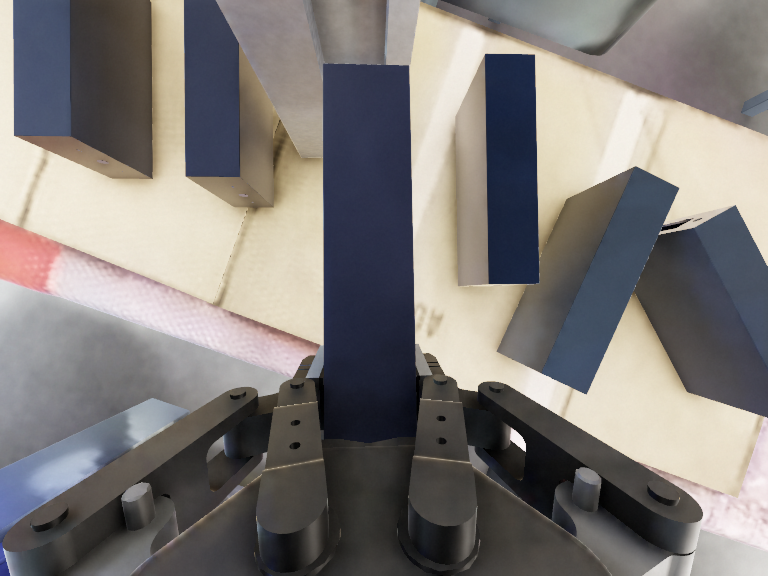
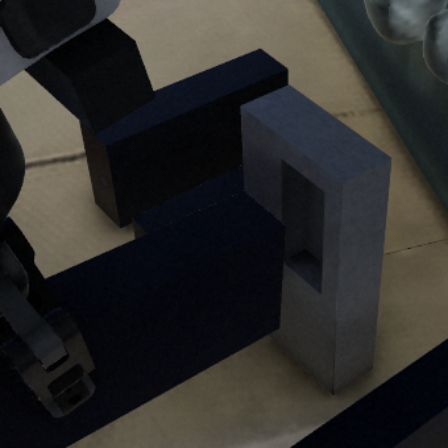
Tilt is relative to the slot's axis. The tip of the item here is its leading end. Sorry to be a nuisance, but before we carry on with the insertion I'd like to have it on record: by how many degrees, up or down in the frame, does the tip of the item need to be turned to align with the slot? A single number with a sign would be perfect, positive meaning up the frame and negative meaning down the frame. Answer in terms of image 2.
+2°
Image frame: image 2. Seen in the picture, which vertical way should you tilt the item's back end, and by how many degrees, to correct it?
Down, 2°
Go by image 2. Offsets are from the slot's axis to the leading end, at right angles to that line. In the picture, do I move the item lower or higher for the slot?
Move it higher in the picture.
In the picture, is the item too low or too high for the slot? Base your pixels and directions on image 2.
It's too low in the picture.
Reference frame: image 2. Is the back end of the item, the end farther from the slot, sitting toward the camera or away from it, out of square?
Toward the camera
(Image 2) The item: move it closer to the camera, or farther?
Farther
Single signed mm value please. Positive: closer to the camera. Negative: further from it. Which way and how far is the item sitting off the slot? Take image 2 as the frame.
5
